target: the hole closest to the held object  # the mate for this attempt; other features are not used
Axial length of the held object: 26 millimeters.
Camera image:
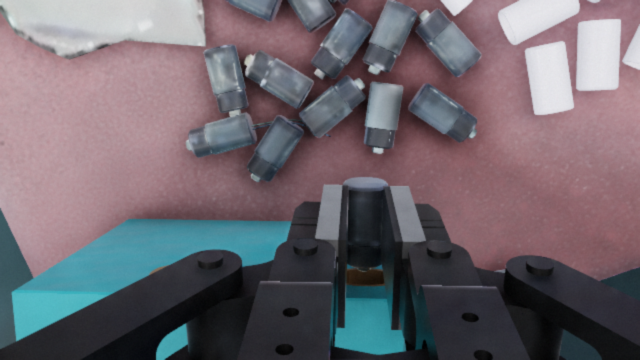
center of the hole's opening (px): x=365, y=276
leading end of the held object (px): x=363, y=268
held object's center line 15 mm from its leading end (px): x=364, y=221
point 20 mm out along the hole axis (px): x=366, y=209
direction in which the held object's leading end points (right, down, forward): [0.01, 0.94, 0.33]
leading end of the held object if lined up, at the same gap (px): x=365, y=268
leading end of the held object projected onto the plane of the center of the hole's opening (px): x=363, y=277
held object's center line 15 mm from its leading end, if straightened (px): x=364, y=218
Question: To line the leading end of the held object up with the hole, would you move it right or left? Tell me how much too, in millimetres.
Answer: 0 mm
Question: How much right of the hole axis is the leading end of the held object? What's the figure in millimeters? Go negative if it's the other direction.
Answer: 0
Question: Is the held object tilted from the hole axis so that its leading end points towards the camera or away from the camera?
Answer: away
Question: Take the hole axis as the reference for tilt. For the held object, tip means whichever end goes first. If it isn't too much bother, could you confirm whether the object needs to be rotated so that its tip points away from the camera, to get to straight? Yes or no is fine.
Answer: No
